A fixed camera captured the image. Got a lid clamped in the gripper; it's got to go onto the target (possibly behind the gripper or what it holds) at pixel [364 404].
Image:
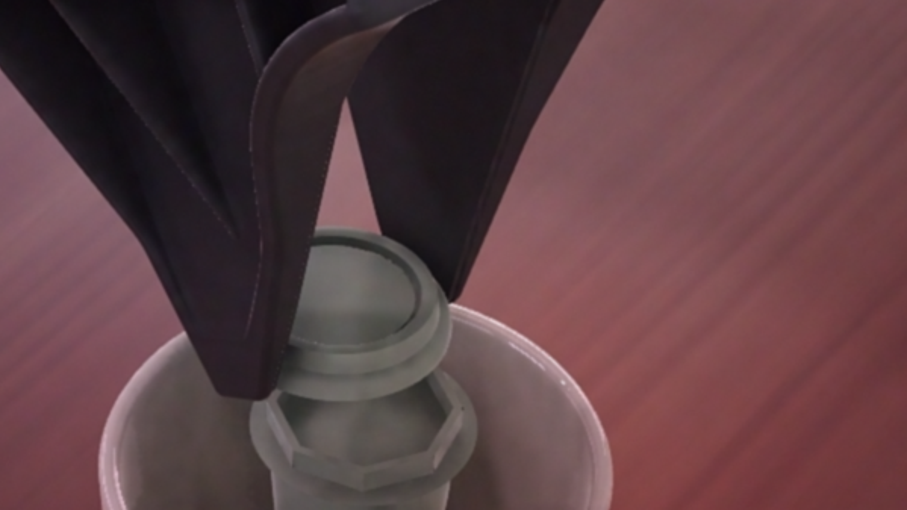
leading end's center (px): [334, 324]
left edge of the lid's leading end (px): [216, 317]
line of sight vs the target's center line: 46°
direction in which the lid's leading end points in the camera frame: [-0.07, 0.78, 0.62]
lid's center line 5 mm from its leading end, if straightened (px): [335, 300]
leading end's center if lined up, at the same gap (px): [367, 334]
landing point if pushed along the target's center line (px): [331, 394]
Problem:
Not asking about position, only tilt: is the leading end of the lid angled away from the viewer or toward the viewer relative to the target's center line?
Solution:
toward
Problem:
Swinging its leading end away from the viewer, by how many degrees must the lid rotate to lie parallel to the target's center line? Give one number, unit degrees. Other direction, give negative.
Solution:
3
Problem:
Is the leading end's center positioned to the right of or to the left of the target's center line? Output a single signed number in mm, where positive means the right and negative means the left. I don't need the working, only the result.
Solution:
-5.2
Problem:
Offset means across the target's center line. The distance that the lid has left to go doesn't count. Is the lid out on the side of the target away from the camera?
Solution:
Yes
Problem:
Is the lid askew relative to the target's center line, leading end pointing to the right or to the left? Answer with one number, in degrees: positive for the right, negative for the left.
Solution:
-1
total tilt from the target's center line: 3°
